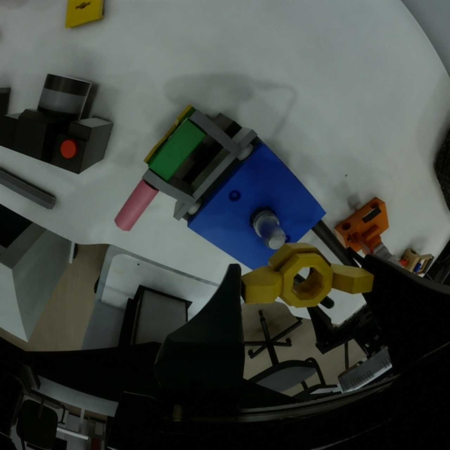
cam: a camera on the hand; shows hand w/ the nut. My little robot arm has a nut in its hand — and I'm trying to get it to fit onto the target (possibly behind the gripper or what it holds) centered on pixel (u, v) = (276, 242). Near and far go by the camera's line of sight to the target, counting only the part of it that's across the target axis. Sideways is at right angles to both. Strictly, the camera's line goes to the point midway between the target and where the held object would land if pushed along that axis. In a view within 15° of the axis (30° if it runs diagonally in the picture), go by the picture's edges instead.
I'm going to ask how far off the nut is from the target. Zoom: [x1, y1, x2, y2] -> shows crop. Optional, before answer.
[230, 200, 380, 350]
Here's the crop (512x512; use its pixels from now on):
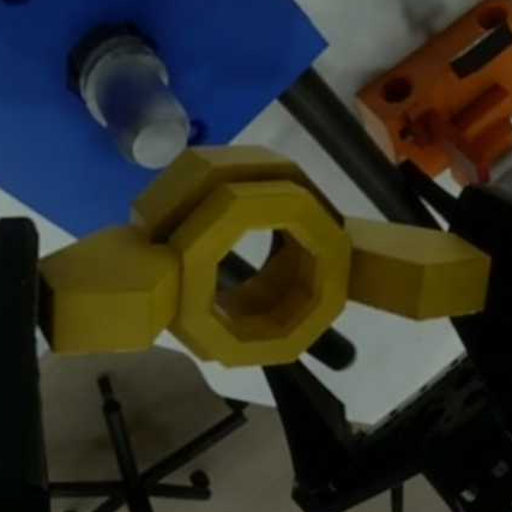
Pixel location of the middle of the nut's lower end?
(218, 235)
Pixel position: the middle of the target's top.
(160, 144)
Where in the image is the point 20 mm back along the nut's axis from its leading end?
(254, 269)
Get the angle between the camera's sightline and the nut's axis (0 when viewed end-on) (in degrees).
24
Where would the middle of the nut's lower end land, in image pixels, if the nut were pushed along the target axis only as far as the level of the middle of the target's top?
(172, 158)
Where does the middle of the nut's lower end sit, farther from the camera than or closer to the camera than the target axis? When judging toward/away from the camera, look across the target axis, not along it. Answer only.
Farther
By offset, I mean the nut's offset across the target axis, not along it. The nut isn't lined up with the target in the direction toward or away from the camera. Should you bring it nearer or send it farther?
Nearer
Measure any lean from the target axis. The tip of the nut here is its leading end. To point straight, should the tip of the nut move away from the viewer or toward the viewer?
toward
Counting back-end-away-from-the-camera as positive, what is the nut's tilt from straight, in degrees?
-25 degrees
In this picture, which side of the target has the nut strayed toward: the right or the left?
It has strayed toward the right.
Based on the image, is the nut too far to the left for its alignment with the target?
No
